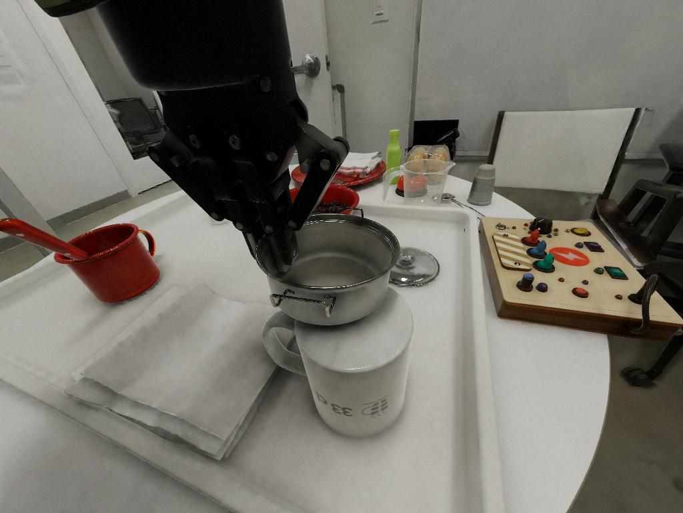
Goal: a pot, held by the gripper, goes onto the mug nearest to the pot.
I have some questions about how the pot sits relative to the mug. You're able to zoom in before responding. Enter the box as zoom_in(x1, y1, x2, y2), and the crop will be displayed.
zoom_in(210, 190, 510, 490)
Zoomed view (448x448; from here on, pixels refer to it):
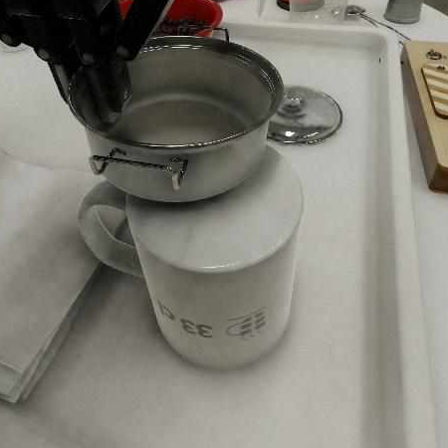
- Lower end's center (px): [178, 141]
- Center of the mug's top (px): [212, 187]
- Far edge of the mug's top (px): [203, 131]
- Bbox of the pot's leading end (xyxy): [96, 98, 259, 203]
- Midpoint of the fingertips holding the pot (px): [102, 107]
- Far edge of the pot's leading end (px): [175, 98]
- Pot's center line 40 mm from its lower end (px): [176, 75]
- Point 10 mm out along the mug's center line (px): [211, 172]
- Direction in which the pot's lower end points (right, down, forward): [0.00, 0.84, 0.55]
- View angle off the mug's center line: 41°
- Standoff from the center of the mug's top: 4 mm
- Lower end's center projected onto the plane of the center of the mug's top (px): [179, 146]
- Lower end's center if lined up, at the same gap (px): [212, 182]
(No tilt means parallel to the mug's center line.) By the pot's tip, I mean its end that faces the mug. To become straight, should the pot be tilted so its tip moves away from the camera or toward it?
It should be tilted so its tip moves away from the camera.
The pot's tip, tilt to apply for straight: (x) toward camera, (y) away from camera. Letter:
y
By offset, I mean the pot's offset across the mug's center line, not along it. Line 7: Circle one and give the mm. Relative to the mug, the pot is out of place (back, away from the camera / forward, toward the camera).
Back, away from the camera, 31 mm
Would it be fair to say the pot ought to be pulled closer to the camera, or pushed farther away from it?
pulled
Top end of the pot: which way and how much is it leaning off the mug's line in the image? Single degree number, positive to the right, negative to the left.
5°
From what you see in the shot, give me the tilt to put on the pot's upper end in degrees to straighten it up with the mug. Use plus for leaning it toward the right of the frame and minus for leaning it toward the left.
-5°
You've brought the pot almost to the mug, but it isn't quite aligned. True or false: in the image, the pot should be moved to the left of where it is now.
False
